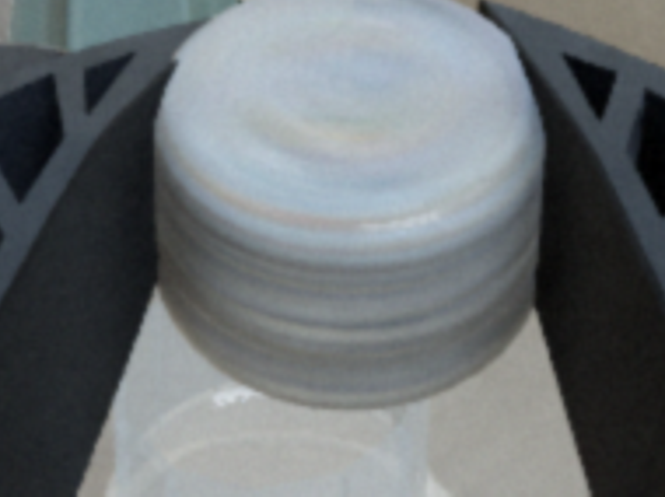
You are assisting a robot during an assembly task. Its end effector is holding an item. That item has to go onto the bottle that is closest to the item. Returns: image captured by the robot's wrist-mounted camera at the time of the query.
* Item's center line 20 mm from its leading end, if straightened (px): [351, 64]
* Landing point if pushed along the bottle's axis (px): [347, 369]

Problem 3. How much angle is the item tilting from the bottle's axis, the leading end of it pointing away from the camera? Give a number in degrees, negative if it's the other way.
+11
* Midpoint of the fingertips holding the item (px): [351, 54]
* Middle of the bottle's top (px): [270, 364]

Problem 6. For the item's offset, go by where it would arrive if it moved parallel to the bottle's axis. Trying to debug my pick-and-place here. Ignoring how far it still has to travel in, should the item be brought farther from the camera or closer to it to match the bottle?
Farther

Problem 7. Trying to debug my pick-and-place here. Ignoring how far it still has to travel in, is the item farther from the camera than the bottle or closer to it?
Closer

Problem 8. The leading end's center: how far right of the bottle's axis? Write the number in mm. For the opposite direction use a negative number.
+8.5

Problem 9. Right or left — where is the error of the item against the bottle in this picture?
Right
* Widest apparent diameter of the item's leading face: 389 px
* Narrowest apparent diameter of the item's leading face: 306 px
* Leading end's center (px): [349, 237]
